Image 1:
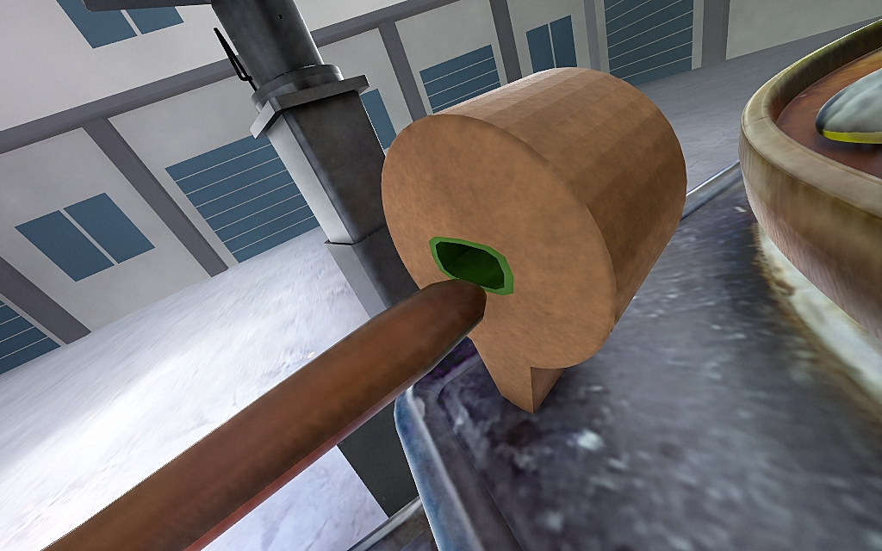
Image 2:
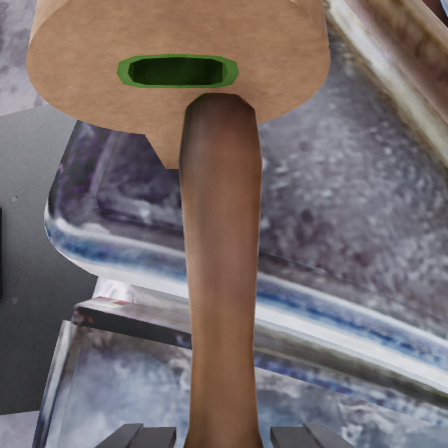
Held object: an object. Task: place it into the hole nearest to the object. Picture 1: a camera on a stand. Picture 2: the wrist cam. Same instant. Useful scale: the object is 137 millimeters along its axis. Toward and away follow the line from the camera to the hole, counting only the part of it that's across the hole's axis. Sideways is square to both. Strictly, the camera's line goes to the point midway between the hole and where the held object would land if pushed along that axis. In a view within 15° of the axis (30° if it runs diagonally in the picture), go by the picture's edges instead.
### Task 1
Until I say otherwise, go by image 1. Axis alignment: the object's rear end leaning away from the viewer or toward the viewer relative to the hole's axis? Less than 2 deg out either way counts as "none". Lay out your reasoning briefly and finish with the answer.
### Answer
If it were straight, the object would be seen about 59° from end-on
It's seen about 56° from end-on
Its rear end leans 59 - 56 = 3° toward the viewer, so its leading end points away from the viewer
So: toward
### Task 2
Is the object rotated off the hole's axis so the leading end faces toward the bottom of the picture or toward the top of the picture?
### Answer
down
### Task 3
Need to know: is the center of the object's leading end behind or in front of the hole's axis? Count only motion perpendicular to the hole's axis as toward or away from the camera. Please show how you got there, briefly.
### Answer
Image 1: leading end at (471, 287), hole at (467, 264)
Image 2: leading end at (219, 95), hole at (177, 71)
Let g be the gap along the axis, d the offset away from image 1's camera, and s the offset downward in image 1
s ≈ 5.4 mm
In image 1 it looks 2.7 mm out along the axis: 0.83 g + 0.55 d - 0.02 s = 2.7
In image 2 it looks 10.6 mm across the axis (right is positive): -0.78 d + 0.63 s = 10.6
Solving: g = 9.5 mm, d = -9.2 mm
So: in front
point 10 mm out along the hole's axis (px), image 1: (443, 284)
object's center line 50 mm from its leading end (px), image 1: (255, 448)
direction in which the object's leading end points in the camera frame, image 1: [0.72, -0.47, 0.51]
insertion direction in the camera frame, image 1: [0.69, -0.55, 0.47]
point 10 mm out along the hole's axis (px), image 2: (177, 99)
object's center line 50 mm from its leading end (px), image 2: (222, 265)
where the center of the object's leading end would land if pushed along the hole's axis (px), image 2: (219, 69)
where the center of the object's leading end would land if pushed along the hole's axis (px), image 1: (495, 266)
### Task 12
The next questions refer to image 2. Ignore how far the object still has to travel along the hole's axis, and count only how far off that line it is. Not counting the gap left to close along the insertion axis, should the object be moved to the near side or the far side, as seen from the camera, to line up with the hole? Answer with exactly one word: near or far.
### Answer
far
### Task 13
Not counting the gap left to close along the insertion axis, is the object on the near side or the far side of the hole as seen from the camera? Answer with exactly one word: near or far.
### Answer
near
